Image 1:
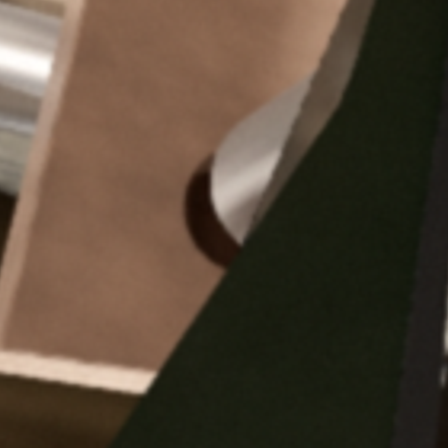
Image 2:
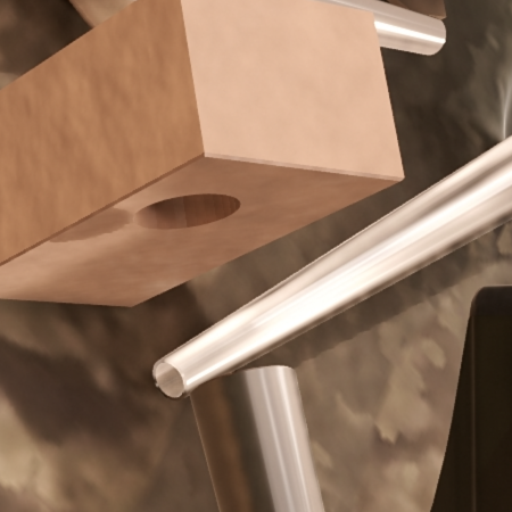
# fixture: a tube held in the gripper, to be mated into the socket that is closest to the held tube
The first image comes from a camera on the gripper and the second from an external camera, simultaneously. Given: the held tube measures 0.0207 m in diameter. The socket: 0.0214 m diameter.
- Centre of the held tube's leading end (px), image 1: (285, 183)
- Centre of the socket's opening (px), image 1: (249, 207)
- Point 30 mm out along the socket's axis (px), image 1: (306, 169)
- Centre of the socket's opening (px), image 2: (186, 212)
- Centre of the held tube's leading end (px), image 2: (242, 381)
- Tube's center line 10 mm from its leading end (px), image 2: (254, 432)
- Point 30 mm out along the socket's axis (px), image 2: (209, 359)
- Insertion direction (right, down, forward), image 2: [-0.13, -0.94, 0.31]
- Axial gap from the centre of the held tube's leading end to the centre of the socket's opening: 35.4 mm
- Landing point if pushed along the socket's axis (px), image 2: (214, 207)
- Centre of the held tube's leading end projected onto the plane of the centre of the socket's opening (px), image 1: (220, 225)
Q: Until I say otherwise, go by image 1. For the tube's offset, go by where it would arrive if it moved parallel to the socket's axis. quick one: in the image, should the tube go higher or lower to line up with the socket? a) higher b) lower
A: a
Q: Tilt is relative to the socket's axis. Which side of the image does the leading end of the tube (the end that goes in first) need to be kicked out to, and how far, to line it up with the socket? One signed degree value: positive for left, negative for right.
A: 3.0°
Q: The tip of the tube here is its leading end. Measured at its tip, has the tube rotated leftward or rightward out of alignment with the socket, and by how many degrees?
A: Rightward, 3.0°
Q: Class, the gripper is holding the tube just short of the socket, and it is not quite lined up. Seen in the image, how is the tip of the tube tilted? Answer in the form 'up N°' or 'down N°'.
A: up 3.0°
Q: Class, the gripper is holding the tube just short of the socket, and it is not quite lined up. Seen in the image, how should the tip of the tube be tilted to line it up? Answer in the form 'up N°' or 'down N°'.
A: down 3.0°
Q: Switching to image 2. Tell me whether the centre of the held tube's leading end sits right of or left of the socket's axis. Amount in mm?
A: 5.6 mm right
